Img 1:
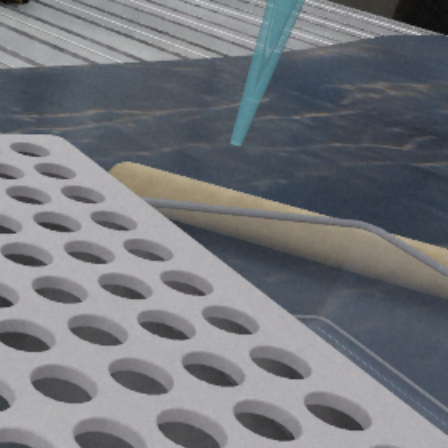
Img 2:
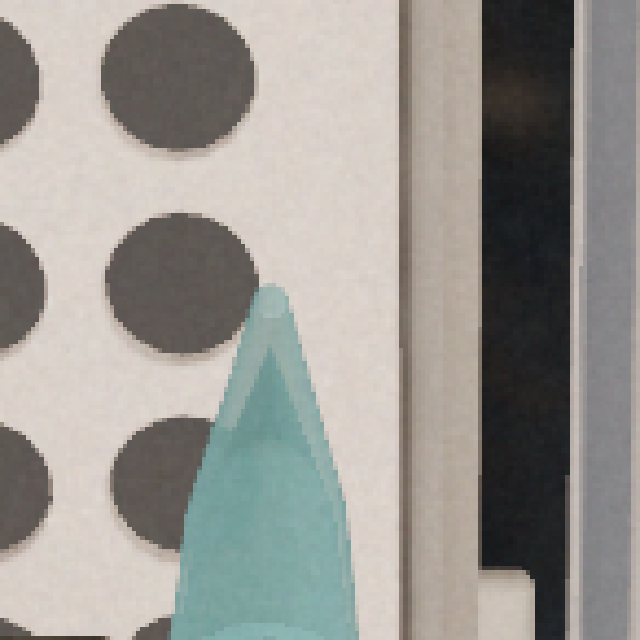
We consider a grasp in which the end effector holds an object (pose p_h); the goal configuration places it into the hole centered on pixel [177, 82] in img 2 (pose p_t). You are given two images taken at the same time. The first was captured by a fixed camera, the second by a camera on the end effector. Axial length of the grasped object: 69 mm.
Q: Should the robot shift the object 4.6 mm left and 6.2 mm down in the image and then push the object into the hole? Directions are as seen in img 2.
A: No. That move goes the wrong way. Shift the object 4.6 mm left and 6.2 mm up in the image. Then push it straight in.
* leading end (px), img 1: (235, 143)
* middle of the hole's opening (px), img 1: (148, 249)
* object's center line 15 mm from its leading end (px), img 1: (272, 36)
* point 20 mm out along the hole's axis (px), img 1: (184, 124)
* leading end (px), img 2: (271, 301)
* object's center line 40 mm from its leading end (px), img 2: (265, 600)
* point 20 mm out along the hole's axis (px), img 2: (167, 167)
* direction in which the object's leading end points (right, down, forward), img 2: [0.01, -0.32, 0.95]
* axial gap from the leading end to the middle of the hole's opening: 19.6 mm
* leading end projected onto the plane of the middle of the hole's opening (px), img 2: (271, 206)
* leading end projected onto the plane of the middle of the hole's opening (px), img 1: (195, 267)
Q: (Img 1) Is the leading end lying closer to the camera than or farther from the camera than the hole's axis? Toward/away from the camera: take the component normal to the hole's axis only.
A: closer
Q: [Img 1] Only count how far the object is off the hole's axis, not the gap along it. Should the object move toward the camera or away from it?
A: away
